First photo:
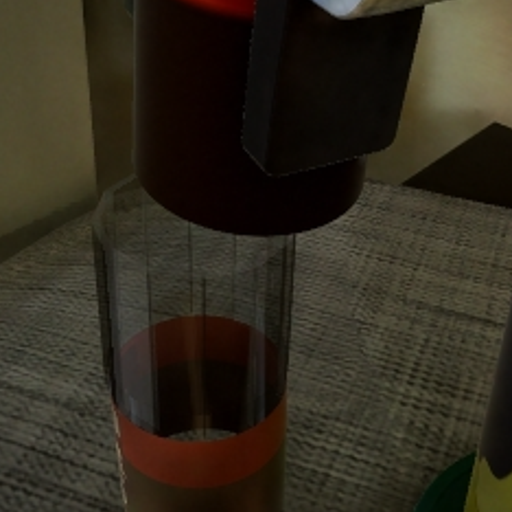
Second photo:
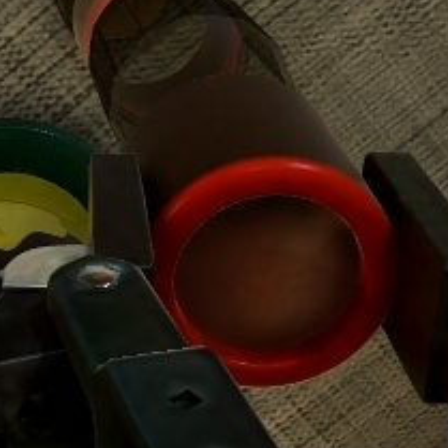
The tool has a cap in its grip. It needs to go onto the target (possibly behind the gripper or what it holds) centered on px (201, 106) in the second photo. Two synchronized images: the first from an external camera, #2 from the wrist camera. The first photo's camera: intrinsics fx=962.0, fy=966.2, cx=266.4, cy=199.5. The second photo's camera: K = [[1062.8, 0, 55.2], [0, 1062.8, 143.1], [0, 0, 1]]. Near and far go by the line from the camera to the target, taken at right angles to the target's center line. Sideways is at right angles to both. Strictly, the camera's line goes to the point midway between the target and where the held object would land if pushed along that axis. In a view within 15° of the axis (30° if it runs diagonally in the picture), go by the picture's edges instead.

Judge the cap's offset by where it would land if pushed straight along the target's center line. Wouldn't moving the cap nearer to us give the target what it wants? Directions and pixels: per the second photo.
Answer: Yes

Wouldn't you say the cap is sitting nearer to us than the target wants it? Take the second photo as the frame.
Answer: No

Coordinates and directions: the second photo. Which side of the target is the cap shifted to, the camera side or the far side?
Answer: The far side, 12.4 mm.

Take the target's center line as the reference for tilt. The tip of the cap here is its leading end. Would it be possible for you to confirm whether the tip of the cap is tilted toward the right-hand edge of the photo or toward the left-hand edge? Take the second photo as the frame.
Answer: It is tilted toward the right-hand edge.

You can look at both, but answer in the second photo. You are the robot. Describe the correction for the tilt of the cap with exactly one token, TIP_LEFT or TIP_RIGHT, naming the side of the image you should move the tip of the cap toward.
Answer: TIP_LEFT
